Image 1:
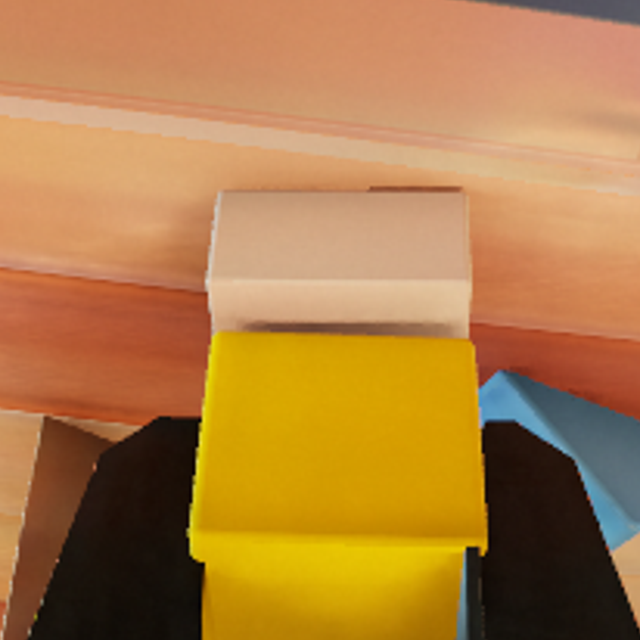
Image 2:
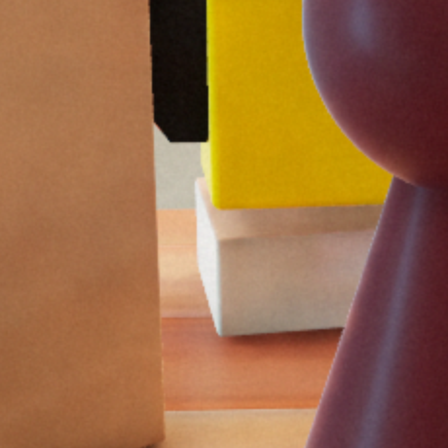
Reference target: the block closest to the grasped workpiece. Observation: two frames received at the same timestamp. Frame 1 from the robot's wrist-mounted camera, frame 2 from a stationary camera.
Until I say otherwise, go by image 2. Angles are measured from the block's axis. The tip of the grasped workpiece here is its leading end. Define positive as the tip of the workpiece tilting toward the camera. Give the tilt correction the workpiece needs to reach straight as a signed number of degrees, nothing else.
-6

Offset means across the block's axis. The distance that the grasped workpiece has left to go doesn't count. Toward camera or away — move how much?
4.9 mm away from the camera.

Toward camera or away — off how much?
4.9 mm toward the camera.

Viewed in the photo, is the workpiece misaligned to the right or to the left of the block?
Right
